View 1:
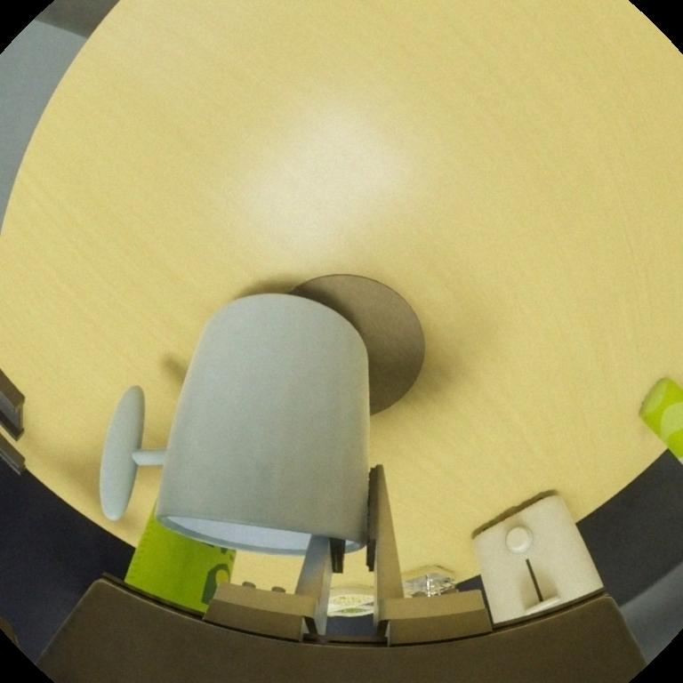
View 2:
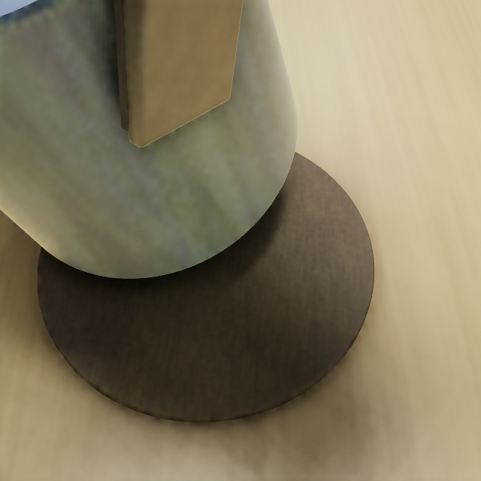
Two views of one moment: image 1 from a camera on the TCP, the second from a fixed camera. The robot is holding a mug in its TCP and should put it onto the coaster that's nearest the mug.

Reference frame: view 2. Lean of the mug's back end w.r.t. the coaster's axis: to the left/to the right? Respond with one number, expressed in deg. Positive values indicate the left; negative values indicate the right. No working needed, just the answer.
12
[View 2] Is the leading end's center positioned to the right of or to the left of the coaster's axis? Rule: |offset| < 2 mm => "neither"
left
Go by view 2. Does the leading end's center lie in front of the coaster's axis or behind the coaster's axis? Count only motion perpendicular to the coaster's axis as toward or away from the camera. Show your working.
View 2: leading end at (150, 140), coaster at (206, 253)
View 1: leading end at (282, 361), coaster at (341, 358)
Let g be the gap along the axis, d the offset away from view 2's camera, and s the offset to the right in view 2
s ≈ -12.2 mm
In view 2 it looks 35.9 mm out along the axis: 0.55 g + 0.84 d + 0.05 s = 35.9
In view 1 it looks 1.1 mm out along the axis: 0.52 g - 0.55 d - 0.66 s = 1.1
Solving: g = 19.3 mm, d = 30.9 mm
Answer: behind
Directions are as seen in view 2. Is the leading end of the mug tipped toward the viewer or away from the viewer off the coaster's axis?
away
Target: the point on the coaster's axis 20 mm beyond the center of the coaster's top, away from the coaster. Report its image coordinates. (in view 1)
(342, 377)
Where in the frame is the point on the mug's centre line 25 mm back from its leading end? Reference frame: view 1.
(276, 400)
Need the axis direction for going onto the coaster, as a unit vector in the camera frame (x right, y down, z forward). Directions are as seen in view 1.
[-0.01, -0.47, 0.88]
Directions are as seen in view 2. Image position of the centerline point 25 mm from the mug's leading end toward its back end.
(120, 91)
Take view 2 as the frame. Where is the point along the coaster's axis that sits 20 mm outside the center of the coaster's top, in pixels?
(203, 214)
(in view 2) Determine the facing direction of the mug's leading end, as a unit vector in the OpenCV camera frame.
[0.19, 0.37, 0.91]
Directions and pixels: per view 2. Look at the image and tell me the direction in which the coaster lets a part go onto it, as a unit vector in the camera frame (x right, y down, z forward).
[0.00, 0.56, 0.83]
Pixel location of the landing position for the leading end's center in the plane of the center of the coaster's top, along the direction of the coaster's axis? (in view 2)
(157, 180)
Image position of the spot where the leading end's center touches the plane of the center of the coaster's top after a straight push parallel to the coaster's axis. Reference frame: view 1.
(287, 344)
